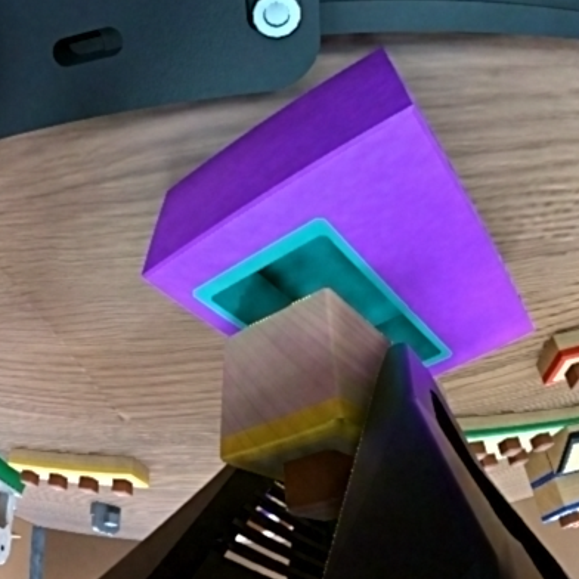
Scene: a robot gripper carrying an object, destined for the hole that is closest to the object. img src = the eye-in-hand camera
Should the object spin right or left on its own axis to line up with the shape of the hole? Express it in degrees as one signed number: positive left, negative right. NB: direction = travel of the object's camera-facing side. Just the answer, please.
-0.7
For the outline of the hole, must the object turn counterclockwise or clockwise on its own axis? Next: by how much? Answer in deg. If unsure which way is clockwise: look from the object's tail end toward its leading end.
clockwise, 0.7 degrees
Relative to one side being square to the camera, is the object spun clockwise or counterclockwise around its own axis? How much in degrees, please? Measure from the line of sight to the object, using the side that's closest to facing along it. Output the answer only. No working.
counterclockwise, 29.8 degrees
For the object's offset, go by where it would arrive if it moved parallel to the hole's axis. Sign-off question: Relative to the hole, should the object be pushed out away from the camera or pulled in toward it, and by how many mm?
In toward the camera, 2.3 mm
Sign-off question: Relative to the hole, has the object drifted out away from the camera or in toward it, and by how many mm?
Out away from the camera, 2.3 mm
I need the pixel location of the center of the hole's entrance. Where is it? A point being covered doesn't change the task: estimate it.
(340, 331)
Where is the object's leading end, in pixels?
(347, 366)
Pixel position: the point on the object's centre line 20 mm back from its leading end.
(357, 433)
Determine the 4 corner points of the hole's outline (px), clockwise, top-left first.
(208, 298), (324, 232), (442, 352), (351, 391)
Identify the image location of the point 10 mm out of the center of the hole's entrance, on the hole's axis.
(344, 361)
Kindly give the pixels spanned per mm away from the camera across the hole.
2.0
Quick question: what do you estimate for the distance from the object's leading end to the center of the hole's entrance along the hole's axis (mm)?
10.3 mm
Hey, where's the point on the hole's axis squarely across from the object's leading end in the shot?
(344, 362)
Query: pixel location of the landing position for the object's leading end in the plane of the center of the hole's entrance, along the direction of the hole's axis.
(343, 335)
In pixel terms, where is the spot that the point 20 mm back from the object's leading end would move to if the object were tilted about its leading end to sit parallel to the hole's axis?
(358, 433)
